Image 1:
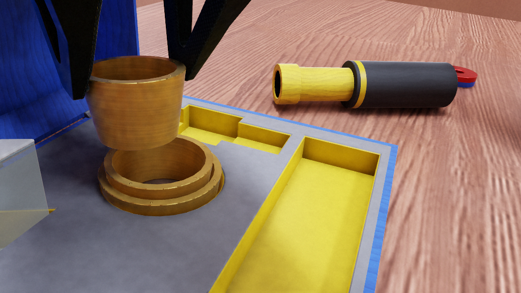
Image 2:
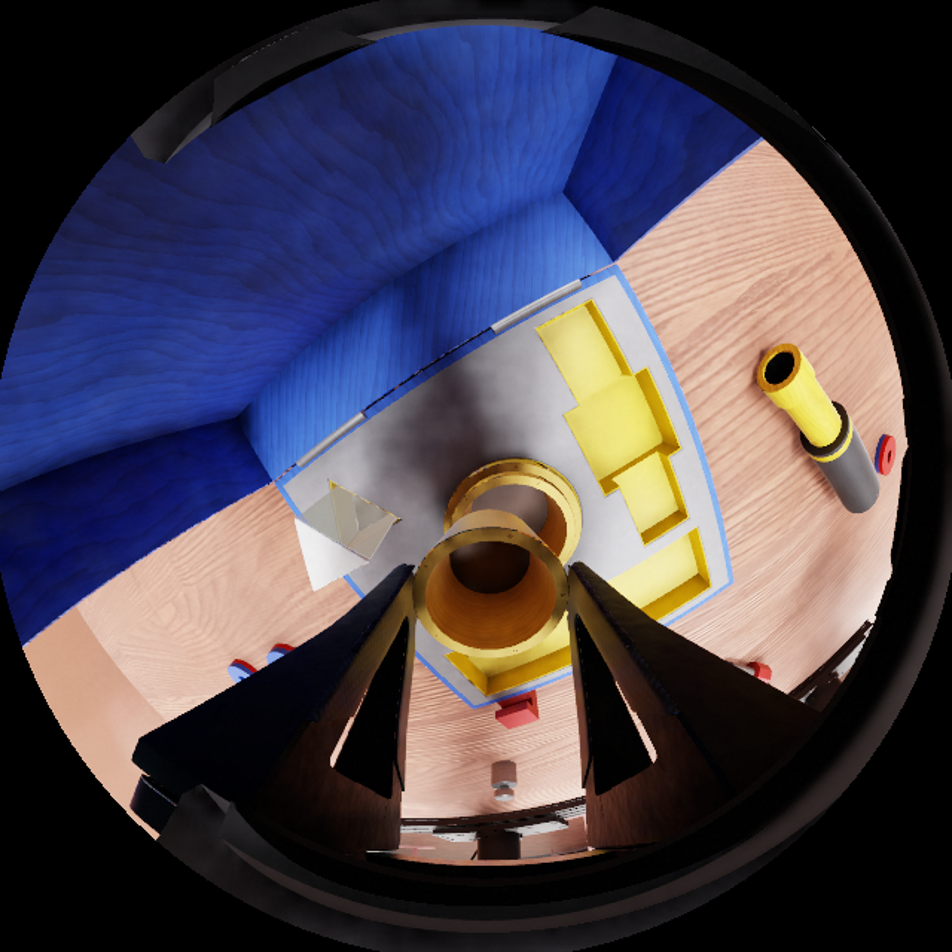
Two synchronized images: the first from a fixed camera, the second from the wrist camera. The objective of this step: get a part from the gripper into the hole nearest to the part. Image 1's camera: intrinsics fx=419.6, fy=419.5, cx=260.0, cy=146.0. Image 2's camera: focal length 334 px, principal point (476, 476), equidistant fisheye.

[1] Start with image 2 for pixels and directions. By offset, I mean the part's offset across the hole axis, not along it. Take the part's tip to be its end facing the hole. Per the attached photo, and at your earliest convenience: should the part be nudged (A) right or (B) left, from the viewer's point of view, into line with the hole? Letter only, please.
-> A
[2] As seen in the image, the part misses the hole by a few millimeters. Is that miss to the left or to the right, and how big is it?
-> To the left, 9.2 mm
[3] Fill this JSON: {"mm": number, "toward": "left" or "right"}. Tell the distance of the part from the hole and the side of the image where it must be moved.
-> {"mm": 9.2, "toward": "right"}
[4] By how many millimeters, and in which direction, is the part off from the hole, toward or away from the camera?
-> 1.0 mm toward the camera
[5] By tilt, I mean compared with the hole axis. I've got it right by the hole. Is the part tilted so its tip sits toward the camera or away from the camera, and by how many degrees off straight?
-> Tip away from the camera, 5°
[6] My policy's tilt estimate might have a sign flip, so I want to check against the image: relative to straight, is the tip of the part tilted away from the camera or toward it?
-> The tip is tilted away from the camera.
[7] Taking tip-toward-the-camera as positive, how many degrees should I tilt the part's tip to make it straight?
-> 5 degrees
